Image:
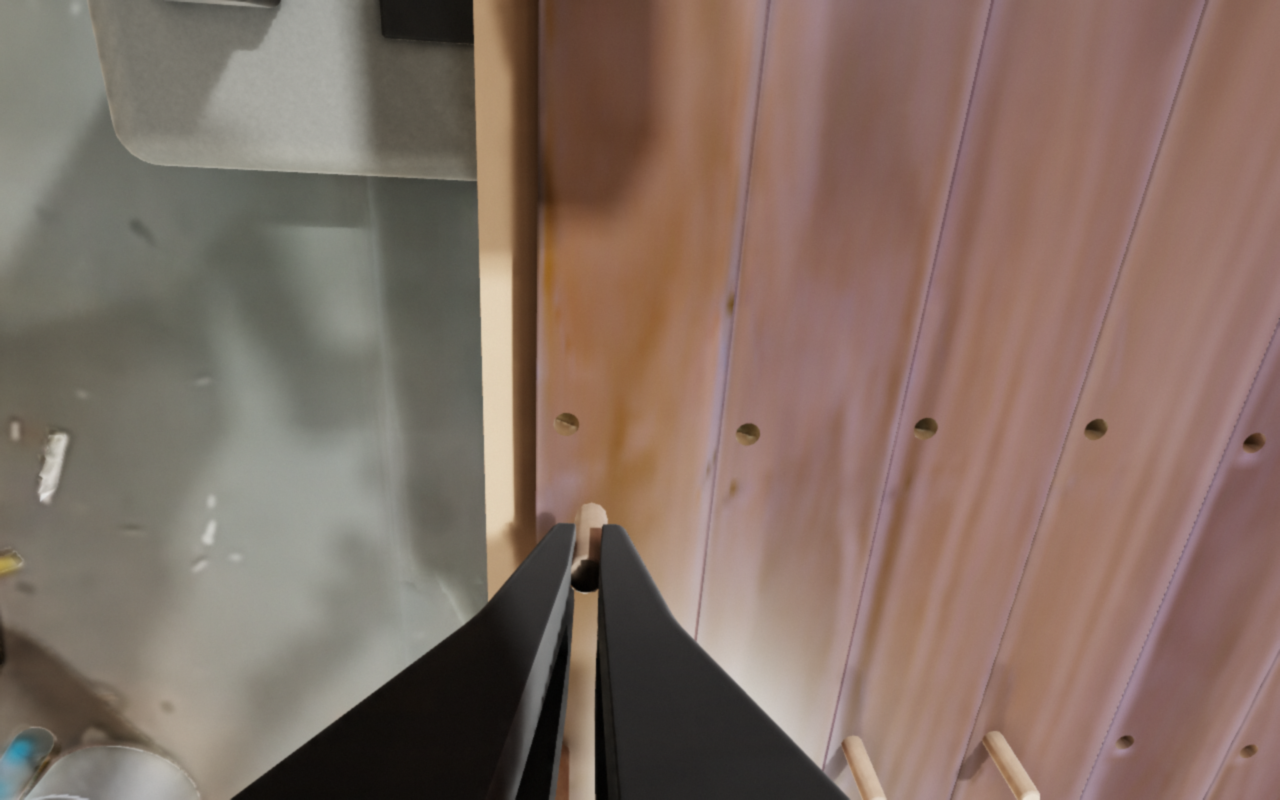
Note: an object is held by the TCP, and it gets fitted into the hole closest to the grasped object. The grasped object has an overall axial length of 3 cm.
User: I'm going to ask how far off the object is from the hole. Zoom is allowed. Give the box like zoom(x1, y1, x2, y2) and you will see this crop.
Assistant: zoom(410, 340, 740, 670)
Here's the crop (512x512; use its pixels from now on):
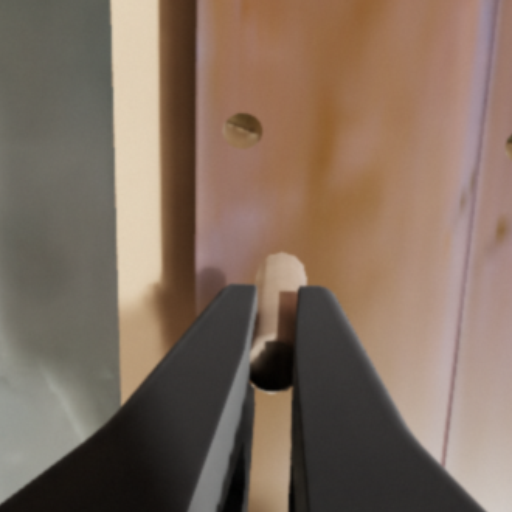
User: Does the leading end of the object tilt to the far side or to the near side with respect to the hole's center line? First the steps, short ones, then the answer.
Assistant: If it were straight, the object would be seen about 33° from end-on
It's seen about 15° from end-on
Its rear end leans 33 - 15 = 18° to the near side, so its leading end points to the far side
=> far side
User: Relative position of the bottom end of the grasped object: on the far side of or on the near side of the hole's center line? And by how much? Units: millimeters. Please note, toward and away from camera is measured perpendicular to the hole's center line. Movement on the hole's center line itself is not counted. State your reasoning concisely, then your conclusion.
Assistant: Leading end at [281, 275], hole at [242, 131]
Gap along the axis ≈ 30.9 mm
Pushed straight in, it lands at [277, 153]
Its miss has a component of 22.3 px to the far side
Scale that way ≈ 6.53 px/mm
Offset = 22.3 / 6.53 = 3.4 mm
=> far side, 3.4 mm
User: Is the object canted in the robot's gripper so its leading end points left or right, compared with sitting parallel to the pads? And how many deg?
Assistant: left, 1°
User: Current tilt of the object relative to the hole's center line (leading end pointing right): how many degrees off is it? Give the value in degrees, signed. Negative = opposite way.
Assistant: 3
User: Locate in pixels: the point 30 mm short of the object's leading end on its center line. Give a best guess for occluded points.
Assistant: [272, 366]
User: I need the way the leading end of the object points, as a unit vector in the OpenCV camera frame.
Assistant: [-0.04, -0.11, 0.99]
